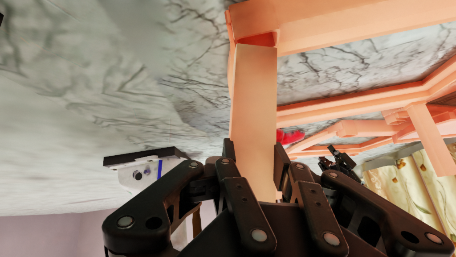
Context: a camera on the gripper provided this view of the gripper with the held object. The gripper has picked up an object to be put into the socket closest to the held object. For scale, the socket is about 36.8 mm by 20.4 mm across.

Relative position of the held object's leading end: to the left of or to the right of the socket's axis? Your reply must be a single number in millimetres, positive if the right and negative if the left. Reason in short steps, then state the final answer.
Leading end at [254, 52], socket at [257, 43]
Gap along the axis ≈ 9.6 mm
Pushed straight in, it lands at [253, 43]
Its miss has a component of 4.0 px to the left
Scale that way ≈ 1.12 px/mm
Offset = 4.0 / 1.12 = 3.6 mm
Answer: -3.6
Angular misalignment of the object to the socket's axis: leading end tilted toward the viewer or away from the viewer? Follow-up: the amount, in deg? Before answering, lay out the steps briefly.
If it were straight, the object would be seen about 52° from end-on
It's seen about 55° from end-on
Its back end leans 55 - 52 = 3° away from the viewer, so its leading end points toward the viewer
Answer: 3° toward
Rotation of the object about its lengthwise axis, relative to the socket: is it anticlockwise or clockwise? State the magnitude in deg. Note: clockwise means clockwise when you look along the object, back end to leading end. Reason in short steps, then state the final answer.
Across its leading end, its midline runs from [235, 50] to [274, 54]
Matched to the socket, that would run from [235, 52] to [275, 51]
So it's rolled about 14° clockwise
Answer: 14° clockwise
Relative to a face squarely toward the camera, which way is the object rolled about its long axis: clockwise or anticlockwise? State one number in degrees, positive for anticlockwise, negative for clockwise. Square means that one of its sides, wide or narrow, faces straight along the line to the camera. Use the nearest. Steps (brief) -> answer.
Across its leading end, its midline runs from [235, 50] to [274, 54]
Square to the camera, that would run from [235, 52] to [275, 52]
So it's rolled about 10° clockwise
Answer: -10
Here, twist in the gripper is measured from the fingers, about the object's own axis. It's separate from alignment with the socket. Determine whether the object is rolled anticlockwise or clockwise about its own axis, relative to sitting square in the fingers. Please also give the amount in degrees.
0°
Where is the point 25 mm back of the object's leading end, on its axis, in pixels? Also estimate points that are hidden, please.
[253, 77]
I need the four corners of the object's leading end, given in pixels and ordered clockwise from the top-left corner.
[236, 43], [277, 47], [271, 60], [233, 56]
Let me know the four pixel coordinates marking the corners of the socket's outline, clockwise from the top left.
[235, 39], [277, 30], [276, 46], [238, 54]
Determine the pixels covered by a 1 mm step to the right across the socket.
1.1
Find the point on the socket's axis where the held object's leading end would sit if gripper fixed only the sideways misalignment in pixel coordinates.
[258, 51]
